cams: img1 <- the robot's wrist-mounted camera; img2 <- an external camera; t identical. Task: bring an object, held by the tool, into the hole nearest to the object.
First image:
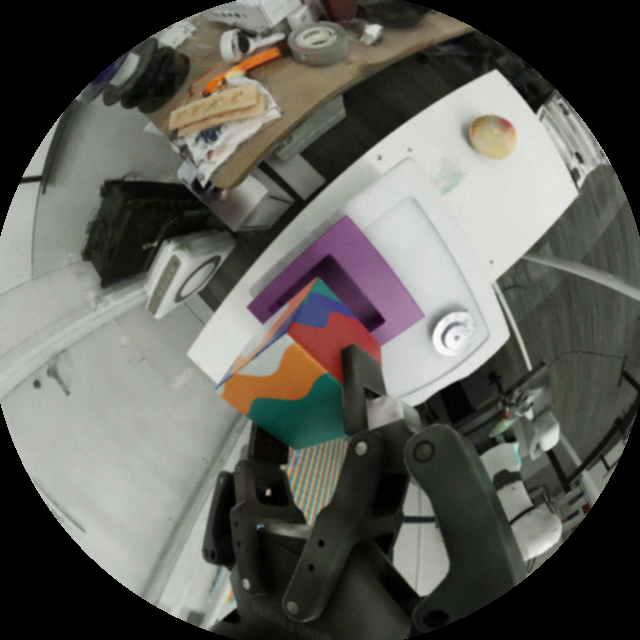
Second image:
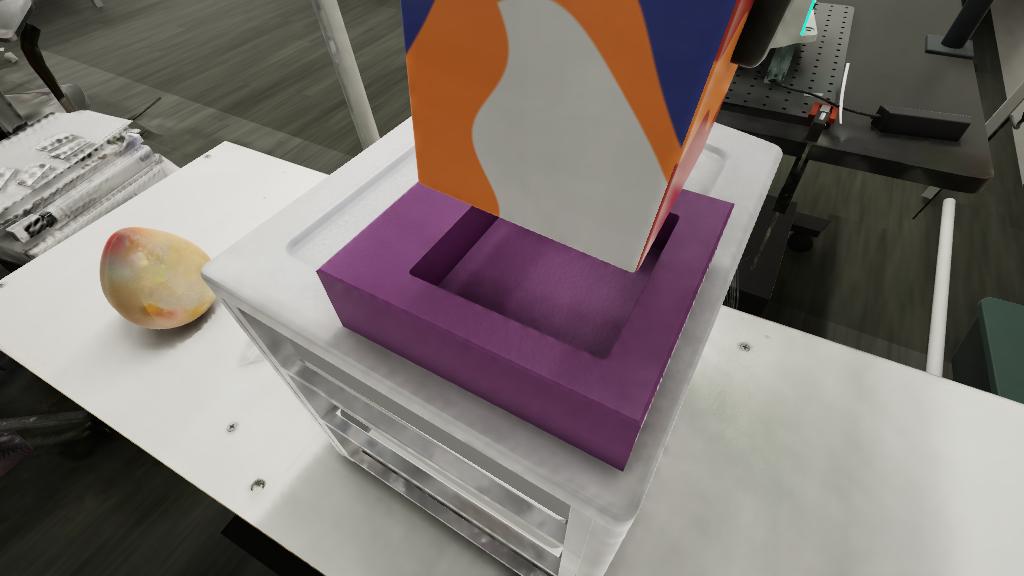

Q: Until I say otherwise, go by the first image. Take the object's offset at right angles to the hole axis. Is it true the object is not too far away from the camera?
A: No
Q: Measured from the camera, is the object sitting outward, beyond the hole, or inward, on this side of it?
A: Outward
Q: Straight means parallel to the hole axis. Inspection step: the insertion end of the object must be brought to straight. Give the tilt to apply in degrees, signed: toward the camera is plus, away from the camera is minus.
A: -5.4°
